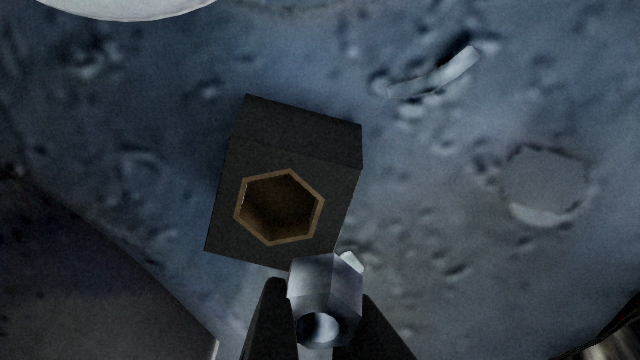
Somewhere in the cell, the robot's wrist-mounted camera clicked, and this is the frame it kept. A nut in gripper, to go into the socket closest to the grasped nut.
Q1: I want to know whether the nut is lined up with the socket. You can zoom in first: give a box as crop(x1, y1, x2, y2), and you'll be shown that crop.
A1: crop(180, 80, 460, 360)
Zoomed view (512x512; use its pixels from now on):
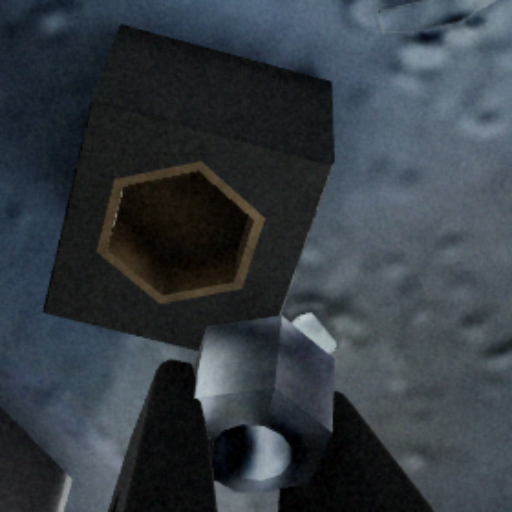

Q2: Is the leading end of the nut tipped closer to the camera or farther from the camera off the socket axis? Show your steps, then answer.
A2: If it were straight, the nut would be seen about 38° from end-on
It's seen about 44° from end-on
Its tail end leans 44 - 38 = 6° farther from the camera, so its leading end points closer to the camera
Final answer: closer

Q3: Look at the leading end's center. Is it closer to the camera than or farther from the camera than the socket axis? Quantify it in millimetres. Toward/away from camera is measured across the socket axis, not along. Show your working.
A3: Leading end at (261, 369), socket at (179, 235)
Gap along the axis ≈ 15.1 mm
Pushed straight in, it lands at (265, 293)
Its miss has a component of 47.6 px farther from the camera
Scale that way ≈ 6.88 px/mm
Offset = 47.6 / 6.88 = 6.9 mm
Final answer: farther, 6.9 mm
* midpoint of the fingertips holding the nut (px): (238, 412)
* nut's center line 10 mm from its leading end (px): (253, 435)
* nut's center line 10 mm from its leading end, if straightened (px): (257, 428)
